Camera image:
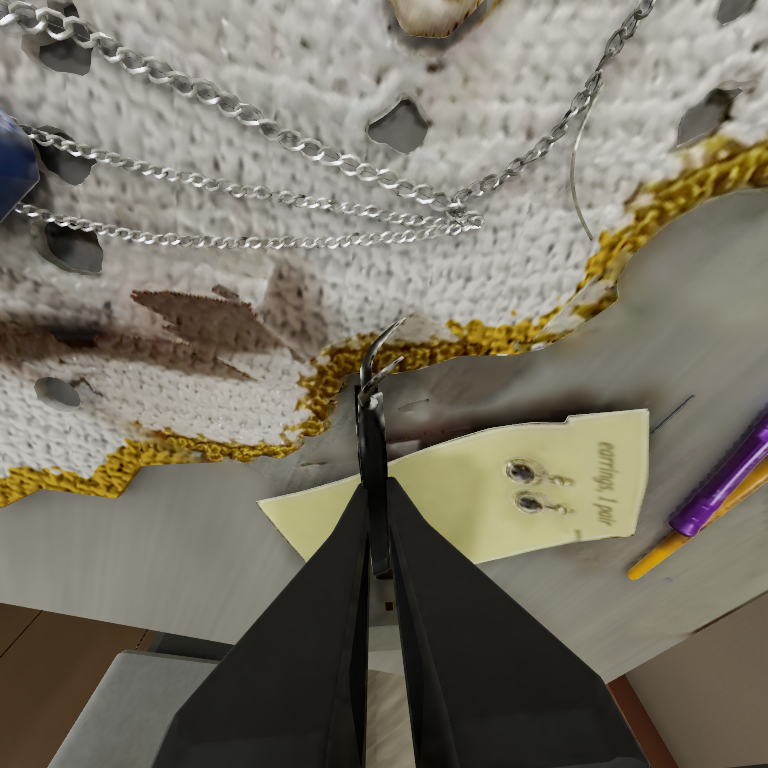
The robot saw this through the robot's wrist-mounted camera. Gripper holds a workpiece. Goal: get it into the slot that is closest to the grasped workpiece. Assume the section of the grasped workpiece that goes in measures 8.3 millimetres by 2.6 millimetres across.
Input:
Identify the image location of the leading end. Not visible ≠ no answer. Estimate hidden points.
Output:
[381, 573]

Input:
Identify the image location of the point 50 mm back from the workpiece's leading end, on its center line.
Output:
[377, 512]

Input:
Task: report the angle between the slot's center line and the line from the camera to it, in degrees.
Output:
31°

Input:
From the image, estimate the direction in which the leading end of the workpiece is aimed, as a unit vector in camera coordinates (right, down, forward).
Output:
[0.02, 0.83, 0.55]

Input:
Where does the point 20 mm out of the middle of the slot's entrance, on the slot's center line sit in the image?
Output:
[388, 547]

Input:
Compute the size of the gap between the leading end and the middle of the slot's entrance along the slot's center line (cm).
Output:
0.2 cm

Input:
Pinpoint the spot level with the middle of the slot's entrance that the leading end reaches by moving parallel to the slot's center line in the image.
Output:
[381, 575]

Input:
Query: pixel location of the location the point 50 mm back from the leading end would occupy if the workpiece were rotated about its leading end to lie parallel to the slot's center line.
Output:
[385, 498]

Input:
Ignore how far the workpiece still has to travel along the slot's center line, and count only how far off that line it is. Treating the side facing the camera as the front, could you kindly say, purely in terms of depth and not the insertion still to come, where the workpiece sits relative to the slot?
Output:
In front of it

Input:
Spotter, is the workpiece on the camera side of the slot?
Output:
Yes

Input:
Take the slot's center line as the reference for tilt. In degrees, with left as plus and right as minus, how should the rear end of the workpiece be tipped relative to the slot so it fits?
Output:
-3°

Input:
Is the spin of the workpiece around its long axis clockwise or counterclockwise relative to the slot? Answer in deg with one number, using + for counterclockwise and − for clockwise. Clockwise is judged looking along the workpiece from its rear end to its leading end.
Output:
10

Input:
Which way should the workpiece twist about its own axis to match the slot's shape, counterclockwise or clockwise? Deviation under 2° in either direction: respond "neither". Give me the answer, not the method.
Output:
Clockwise

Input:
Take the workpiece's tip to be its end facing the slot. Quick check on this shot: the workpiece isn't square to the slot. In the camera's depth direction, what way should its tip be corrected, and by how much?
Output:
Toward the camera, 7°

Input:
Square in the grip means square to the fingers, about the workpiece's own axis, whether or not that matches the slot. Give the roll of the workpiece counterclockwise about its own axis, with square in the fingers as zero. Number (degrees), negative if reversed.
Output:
11
